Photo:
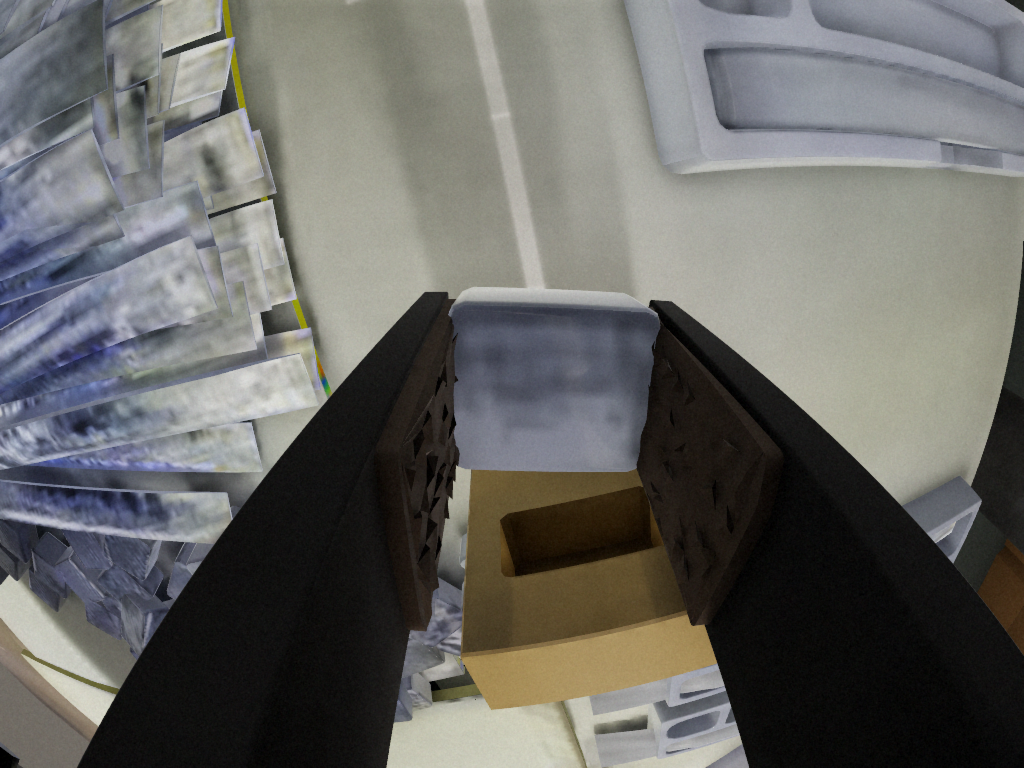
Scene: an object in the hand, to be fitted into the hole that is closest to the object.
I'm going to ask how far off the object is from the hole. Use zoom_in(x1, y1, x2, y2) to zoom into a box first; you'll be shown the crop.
zoom_in(320, 230, 770, 680)
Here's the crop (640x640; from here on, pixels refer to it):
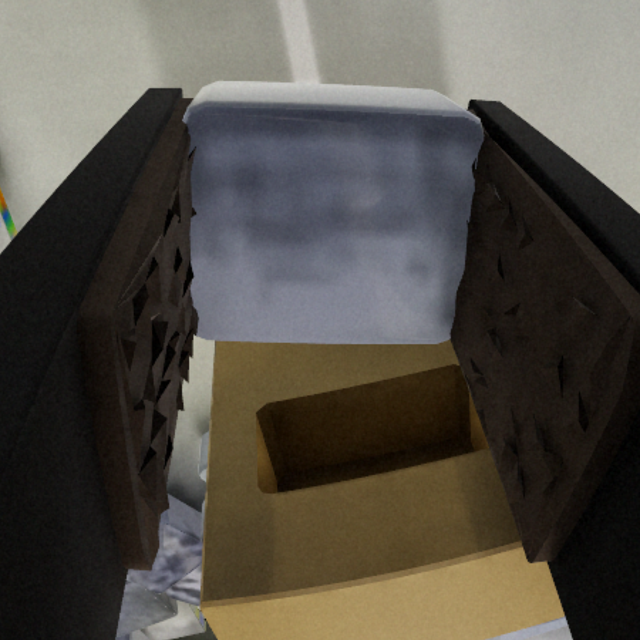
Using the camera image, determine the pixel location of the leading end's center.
(318, 313)
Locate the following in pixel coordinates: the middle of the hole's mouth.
(371, 425)
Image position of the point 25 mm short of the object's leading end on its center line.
(330, 115)
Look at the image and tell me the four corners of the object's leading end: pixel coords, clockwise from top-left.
(202, 280), (424, 285), (454, 349), (187, 345)
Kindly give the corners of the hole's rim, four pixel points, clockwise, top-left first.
(255, 405), (464, 361), (503, 444), (258, 496)
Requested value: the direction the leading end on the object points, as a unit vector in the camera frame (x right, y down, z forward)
[-0.03, 0.94, 0.34]
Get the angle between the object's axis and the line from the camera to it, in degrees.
62 degrees
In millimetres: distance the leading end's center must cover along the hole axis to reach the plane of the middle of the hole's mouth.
22.0 mm
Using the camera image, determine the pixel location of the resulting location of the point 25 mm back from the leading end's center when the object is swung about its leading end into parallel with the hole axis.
(278, 123)
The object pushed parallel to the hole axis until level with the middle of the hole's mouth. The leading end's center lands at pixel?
(344, 438)
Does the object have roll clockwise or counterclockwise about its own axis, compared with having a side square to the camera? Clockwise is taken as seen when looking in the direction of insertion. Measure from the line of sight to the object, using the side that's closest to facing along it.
Counterclockwise
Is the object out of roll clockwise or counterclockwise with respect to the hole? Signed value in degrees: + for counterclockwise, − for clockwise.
-2
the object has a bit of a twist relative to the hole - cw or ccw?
cw
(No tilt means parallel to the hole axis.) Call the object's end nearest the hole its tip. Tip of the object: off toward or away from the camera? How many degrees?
Toward, 4°
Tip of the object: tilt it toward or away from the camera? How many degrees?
Away, 4°
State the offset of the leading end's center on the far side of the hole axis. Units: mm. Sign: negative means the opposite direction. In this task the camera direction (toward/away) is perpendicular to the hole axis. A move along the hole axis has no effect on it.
-1.6
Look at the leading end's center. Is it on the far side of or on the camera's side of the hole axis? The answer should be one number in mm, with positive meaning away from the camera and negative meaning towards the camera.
-1.6
